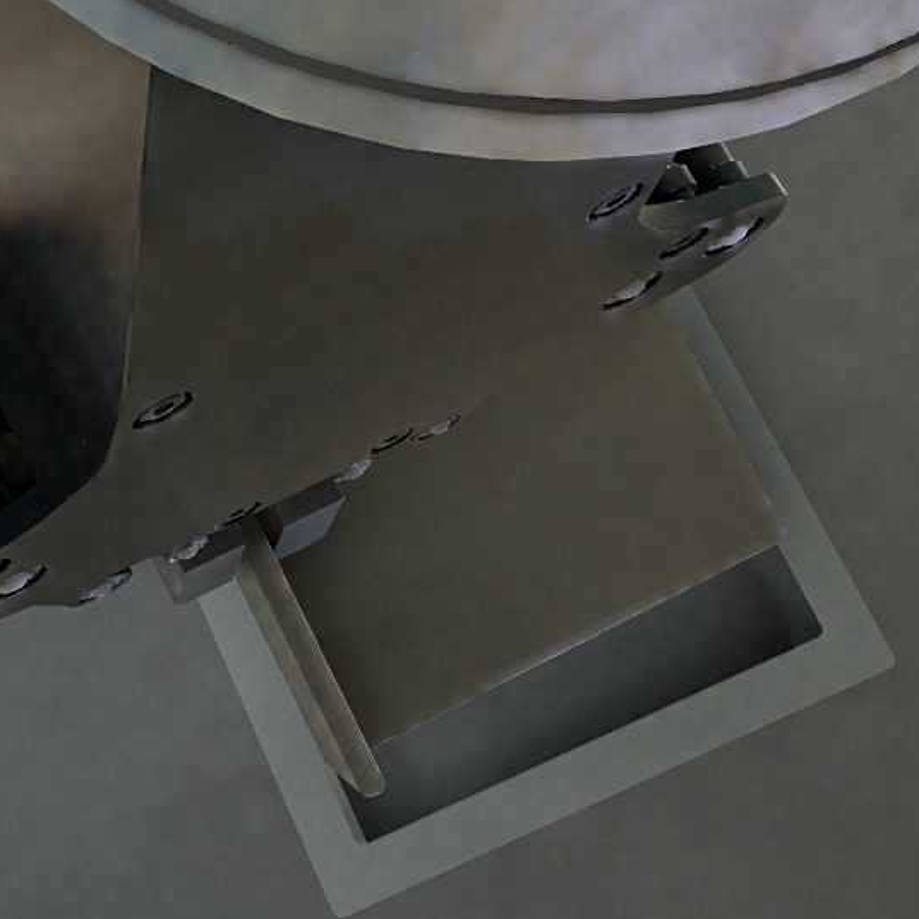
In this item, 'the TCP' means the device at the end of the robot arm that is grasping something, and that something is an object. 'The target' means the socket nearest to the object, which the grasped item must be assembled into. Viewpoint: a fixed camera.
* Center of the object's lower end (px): (426, 387)
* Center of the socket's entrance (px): (464, 482)
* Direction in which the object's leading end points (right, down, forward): [-0.05, 0.12, 0.99]
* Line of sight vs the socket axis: 11°
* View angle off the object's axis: 12°
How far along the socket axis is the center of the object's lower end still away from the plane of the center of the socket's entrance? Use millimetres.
Can't tell exactly from nearly end-on: probably 13 to 40 mm. A look from the side would help.
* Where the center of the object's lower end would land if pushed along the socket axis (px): (431, 432)
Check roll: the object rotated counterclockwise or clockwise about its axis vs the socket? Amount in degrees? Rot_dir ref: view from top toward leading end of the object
Counterclockwise, 2°
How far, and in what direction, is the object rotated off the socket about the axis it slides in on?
2 degrees counterclockwise
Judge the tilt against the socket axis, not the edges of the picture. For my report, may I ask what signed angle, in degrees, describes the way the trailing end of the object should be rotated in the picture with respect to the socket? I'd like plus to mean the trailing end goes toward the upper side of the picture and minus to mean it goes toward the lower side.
+7°
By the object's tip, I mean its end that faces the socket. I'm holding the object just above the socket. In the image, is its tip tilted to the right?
No
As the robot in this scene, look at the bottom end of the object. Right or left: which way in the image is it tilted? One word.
left
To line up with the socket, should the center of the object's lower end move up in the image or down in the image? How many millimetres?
Down, 8 mm
